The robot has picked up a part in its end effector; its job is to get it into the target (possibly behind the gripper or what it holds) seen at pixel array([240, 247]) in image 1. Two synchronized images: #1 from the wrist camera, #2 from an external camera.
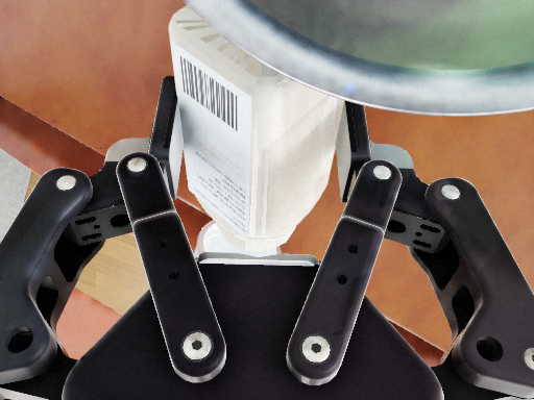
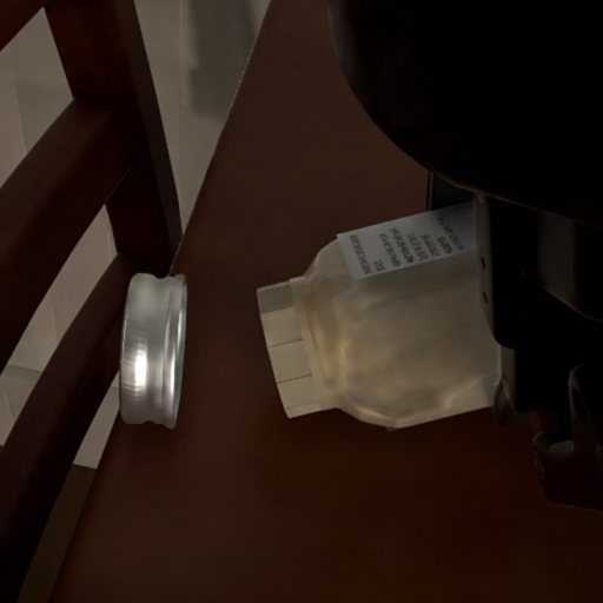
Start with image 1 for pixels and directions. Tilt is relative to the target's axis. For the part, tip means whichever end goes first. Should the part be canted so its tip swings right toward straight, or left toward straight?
Left

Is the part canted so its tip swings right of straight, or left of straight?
Right

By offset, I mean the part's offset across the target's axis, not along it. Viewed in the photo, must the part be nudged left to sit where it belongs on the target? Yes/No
Yes

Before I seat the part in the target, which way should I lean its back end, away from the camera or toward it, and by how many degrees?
Away from the camera, by 15.2 degrees.

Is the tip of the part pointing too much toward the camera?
No

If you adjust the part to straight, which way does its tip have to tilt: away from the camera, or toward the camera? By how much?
Toward the camera, 15.2 degrees

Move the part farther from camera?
Yes

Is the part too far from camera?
No

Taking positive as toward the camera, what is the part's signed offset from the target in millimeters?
+3.9 mm
